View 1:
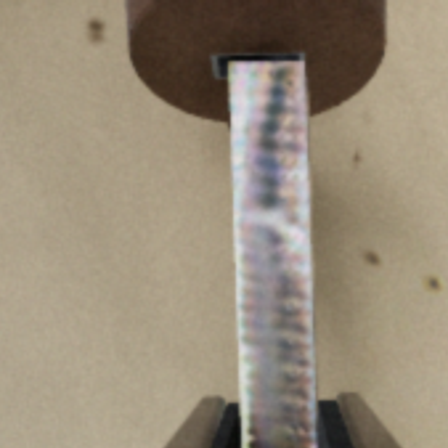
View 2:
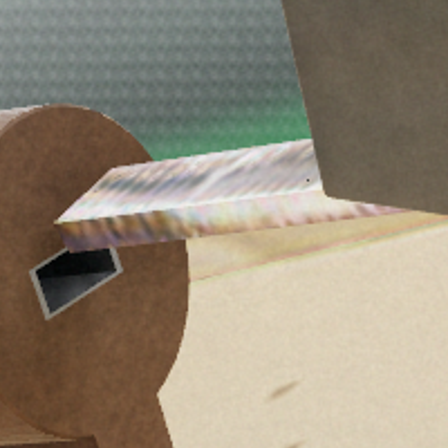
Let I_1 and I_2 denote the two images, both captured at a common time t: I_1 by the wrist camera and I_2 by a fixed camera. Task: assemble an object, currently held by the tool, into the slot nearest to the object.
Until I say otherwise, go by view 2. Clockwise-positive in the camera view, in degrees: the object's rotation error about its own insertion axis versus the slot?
-11.9°
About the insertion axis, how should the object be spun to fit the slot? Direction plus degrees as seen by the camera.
CW 11.9°
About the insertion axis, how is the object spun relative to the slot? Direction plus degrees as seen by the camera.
CCW 11.9°
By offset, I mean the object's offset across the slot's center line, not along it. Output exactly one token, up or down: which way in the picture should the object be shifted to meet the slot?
down
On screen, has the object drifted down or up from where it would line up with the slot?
Up
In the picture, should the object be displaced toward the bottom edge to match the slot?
Yes
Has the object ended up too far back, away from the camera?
No
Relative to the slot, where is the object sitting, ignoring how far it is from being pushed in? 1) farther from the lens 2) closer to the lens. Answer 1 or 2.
2
